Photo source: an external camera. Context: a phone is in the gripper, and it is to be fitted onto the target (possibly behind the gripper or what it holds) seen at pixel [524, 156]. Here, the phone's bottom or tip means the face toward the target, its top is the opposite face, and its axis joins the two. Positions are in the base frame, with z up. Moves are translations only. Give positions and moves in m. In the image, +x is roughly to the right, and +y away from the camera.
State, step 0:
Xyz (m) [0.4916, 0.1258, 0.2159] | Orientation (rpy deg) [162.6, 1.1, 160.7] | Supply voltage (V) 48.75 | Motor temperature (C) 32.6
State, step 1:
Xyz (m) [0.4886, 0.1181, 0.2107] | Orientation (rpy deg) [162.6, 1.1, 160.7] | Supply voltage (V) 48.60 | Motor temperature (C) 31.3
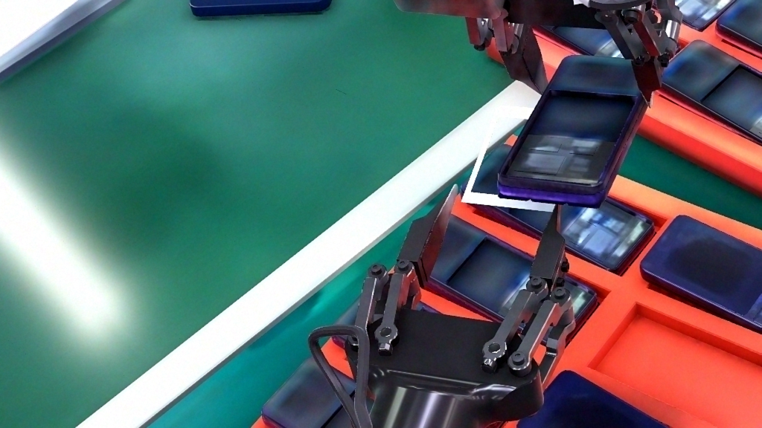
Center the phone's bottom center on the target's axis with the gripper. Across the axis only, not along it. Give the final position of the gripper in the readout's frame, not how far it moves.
[0.4572, 0.1249, 0.2107]
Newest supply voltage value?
48.60 V
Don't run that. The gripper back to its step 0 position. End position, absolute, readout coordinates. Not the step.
[0.4916, 0.1258, 0.2159]
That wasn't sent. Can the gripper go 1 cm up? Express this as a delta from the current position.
[0.0000, 0.0000, 0.0100]
